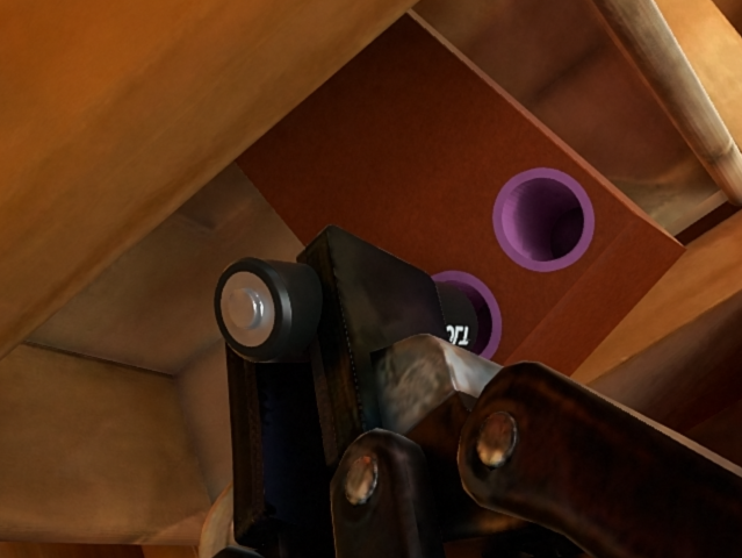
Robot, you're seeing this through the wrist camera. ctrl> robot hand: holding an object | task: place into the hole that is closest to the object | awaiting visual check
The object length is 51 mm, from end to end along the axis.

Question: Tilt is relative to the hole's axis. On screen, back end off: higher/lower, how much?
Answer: Lower, 7°
